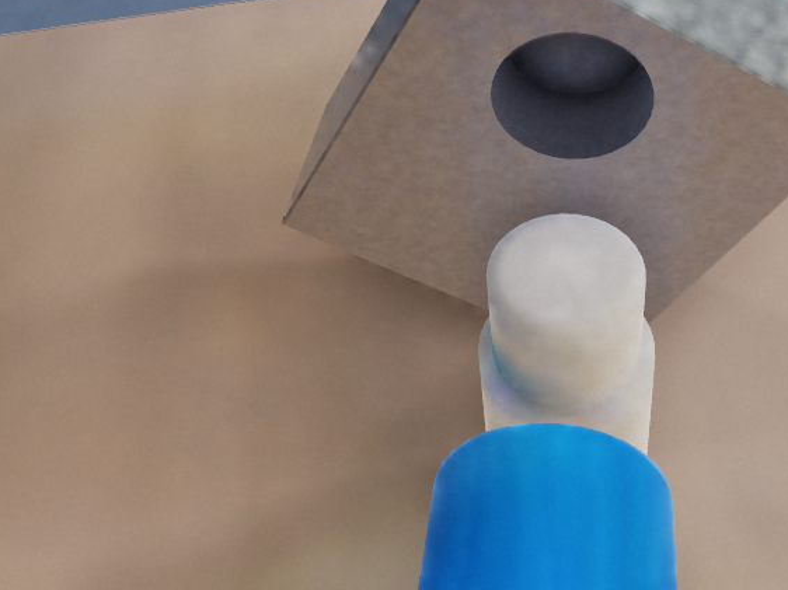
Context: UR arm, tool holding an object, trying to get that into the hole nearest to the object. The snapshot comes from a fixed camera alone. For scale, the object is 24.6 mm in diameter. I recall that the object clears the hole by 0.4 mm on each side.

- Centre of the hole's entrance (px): [571, 99]
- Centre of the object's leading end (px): [552, 497]
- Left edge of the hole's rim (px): [490, 94]
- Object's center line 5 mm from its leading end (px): [549, 544]
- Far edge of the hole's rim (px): [568, 159]
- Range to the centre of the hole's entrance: 14.8 cm
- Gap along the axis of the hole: 63 mm
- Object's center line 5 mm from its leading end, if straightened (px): [549, 546]
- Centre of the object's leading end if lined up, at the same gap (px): [548, 488]
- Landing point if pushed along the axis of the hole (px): [573, 108]

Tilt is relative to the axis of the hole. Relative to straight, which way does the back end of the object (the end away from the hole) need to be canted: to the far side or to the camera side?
Far side

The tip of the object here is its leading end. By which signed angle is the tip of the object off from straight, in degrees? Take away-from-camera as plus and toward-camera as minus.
+4.2°

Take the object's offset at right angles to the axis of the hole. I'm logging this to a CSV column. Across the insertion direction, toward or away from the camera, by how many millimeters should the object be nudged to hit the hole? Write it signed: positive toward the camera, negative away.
2

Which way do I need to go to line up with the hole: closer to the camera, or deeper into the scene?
Closer to the camera.

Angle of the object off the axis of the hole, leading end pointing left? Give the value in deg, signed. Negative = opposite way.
0.5

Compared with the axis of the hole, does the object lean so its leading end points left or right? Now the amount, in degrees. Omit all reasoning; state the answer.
Left, 0.5°
